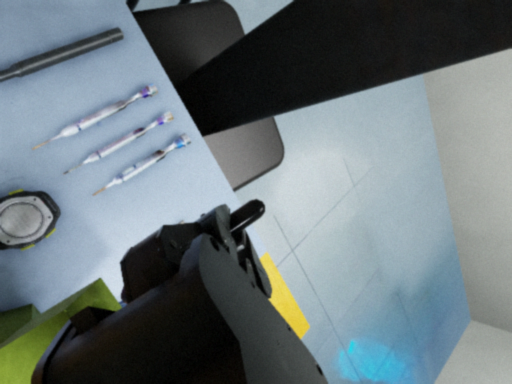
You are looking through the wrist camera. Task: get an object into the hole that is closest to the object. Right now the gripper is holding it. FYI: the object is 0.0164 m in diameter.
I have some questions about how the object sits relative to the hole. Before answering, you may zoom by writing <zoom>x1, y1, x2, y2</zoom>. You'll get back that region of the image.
<zoom>50, 260, 150, 360</zoom>
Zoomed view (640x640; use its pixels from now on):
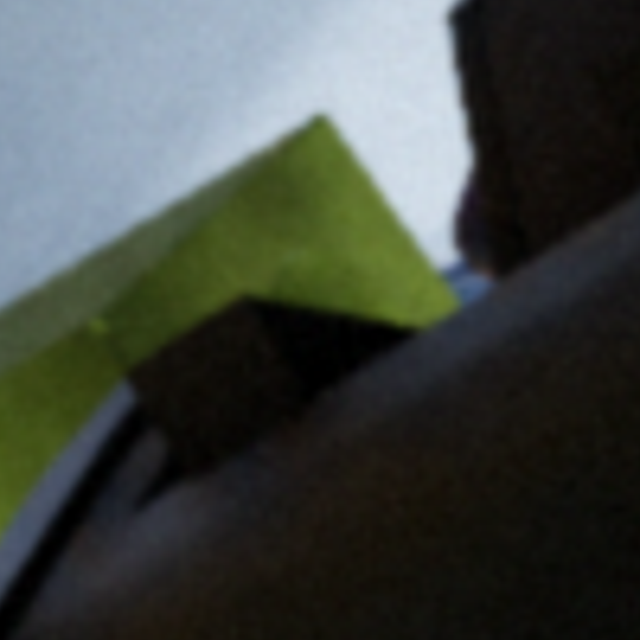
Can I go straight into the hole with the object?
No. Tilt the object's tail end 3° toward the bottom of the picture and 4° away from the viewer, pivoting on its leading end. Move the object 2.0 mm toward the bottom of the picture and 3.1 mm away from the viewer. Then push it straight in.
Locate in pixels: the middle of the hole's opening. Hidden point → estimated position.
[346, 350]
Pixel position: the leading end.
[480, 244]
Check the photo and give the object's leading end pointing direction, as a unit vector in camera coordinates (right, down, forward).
[-0.82, 0.57, 0.03]
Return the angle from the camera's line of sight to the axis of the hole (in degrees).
60°
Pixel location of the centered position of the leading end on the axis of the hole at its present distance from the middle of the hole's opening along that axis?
[503, 253]
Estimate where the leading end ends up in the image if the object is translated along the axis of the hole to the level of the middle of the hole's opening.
[321, 342]
